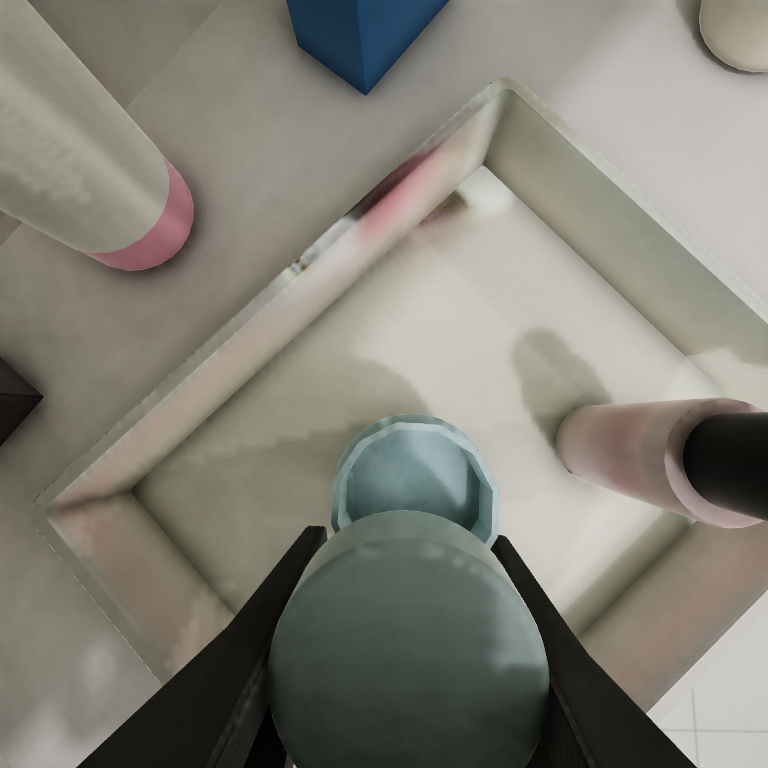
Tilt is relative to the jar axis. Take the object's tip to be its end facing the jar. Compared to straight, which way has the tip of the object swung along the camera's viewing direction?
Toward the camera

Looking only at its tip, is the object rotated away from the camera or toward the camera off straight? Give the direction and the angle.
Toward the camera, 4°

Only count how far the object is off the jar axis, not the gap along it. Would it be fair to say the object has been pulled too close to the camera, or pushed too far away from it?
pushed

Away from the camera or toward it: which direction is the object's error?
Away from the camera.

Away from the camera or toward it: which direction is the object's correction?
Toward the camera.

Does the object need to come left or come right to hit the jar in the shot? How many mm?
Right, 4.2 mm

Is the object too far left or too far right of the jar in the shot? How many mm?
Left, 4.2 mm

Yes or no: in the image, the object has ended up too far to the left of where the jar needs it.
Yes
